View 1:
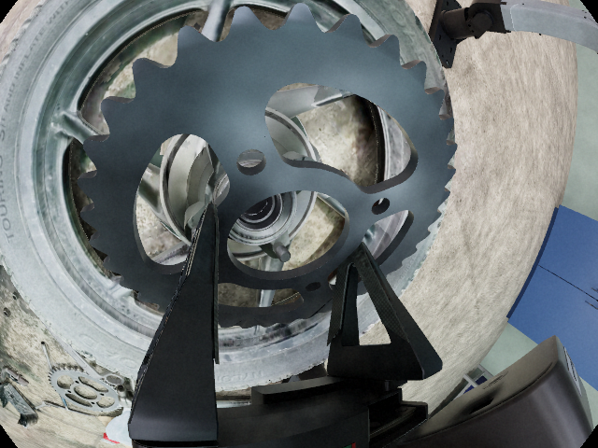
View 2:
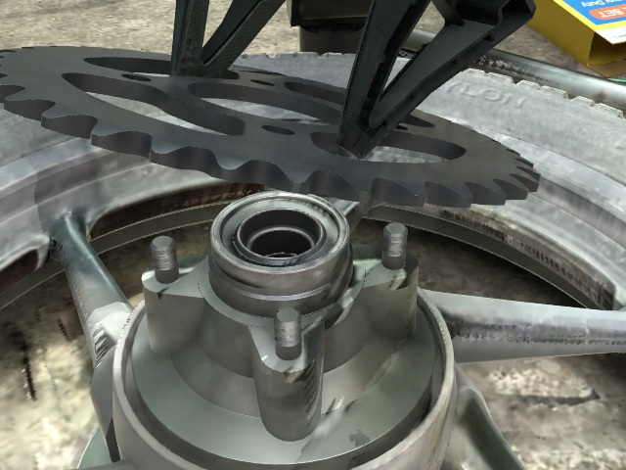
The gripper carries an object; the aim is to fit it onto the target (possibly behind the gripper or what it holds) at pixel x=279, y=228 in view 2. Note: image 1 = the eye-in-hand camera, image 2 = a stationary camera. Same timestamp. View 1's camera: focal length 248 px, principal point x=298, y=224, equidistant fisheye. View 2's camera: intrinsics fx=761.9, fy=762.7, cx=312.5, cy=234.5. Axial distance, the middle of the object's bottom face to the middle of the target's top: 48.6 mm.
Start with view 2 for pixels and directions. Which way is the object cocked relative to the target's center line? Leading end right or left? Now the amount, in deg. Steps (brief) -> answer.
Leading end at x=266, y=119
10 mm back along its center line: x=271, y=91
If it were straight, that would be at x=264, y=93
The difference has a component of 6.5 px right
At about 2.85 px/mm, that's 6.5 / 2.85 = 2.3 mm
Its tail end leans asin(2.3 / 10) = 13° that way, so its leading end points left
Final answer: 13° left

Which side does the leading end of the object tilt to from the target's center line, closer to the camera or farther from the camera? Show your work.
If it were straight, the object would be seen about 62° from end-on
It's seen about 80° from end-on
Its tail end leans 80 - 62 = 18° farther from the camera, so its leading end points closer to the camera
Final answer: closer

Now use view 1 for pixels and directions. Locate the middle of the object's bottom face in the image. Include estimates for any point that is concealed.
x=288, y=233

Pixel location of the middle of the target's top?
x=258, y=207

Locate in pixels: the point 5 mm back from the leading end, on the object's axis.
x=290, y=241

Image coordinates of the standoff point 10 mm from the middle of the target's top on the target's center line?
x=262, y=212

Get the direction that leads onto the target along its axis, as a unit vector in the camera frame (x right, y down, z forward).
[-0.37, -0.35, 0.86]

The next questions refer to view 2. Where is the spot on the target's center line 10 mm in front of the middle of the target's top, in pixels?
x=279, y=207

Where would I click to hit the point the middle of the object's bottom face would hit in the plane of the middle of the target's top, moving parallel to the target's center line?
x=271, y=228

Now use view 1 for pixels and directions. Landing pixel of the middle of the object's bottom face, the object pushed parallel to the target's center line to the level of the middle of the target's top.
x=263, y=205

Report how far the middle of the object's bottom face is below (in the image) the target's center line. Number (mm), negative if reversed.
-1.0
